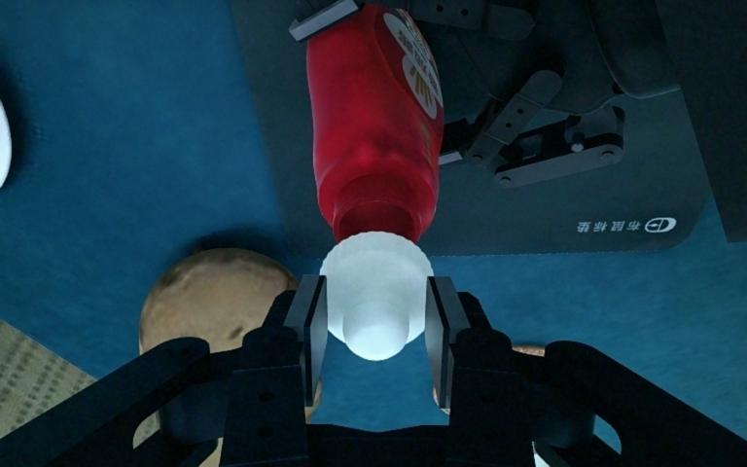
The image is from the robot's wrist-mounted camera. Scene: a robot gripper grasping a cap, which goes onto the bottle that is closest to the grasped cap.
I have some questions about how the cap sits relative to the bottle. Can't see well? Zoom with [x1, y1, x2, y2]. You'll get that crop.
[220, 160, 500, 440]
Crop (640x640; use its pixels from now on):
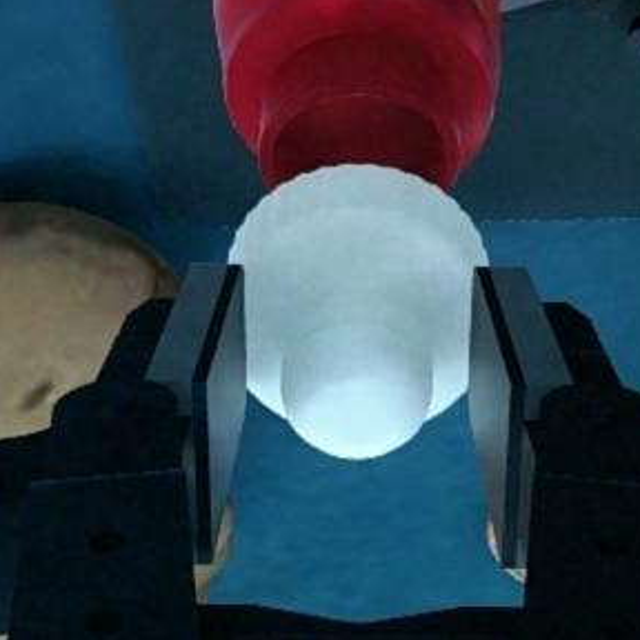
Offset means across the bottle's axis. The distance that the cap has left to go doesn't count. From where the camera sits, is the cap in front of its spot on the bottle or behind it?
behind
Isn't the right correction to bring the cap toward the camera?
Yes
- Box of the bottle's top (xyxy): [258, 85, 461, 231]
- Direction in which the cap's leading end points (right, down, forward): [0.01, -0.44, 0.90]
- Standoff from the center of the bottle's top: 12.2 mm
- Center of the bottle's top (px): (359, 163)
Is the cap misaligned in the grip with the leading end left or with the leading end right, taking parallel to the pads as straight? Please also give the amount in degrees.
0 deg
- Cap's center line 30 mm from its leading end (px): (356, 407)
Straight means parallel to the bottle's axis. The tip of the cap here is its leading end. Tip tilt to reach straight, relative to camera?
18° toward the camera.
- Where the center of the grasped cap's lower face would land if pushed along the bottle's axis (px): (358, 220)
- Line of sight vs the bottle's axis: 44 deg
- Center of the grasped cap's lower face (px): (357, 280)
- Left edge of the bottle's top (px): (256, 162)
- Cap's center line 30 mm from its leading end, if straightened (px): (356, 457)
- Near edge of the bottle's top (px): (360, 84)
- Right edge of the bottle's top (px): (462, 163)
